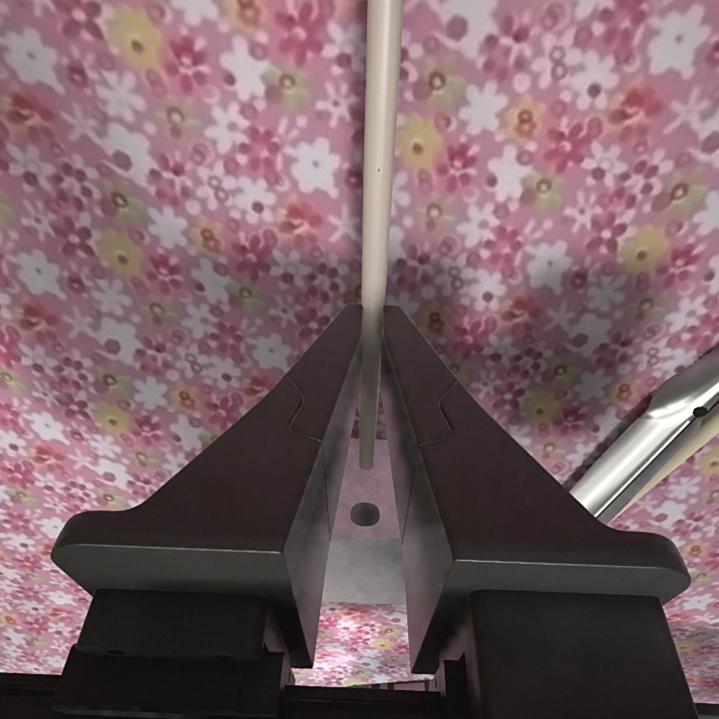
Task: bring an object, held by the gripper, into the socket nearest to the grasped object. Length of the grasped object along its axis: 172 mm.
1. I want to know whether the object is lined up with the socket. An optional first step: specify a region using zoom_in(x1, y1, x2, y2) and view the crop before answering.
zoom_in(280, 390, 450, 560)
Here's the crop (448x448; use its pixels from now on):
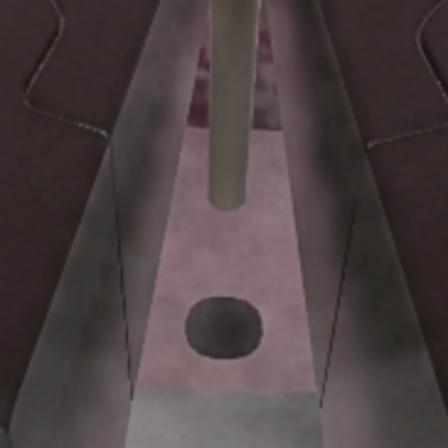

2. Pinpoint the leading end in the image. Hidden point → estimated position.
(227, 199)

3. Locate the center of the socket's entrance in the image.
(223, 327)

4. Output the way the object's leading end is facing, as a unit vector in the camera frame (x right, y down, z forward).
[-0.02, 0.82, 0.57]

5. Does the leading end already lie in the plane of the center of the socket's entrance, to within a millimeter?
no

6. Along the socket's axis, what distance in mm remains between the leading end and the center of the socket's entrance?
19.0 mm

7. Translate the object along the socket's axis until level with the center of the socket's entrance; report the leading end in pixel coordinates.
(222, 312)

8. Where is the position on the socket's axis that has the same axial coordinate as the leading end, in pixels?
(228, 213)

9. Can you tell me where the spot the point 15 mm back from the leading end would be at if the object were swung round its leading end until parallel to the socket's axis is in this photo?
(231, 97)

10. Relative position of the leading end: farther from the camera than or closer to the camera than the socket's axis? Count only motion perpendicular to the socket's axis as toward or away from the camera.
farther

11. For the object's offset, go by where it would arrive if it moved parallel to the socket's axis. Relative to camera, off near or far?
Far

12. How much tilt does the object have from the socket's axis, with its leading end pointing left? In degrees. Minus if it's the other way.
0

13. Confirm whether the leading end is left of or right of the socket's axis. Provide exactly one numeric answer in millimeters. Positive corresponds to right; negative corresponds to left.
-0.2
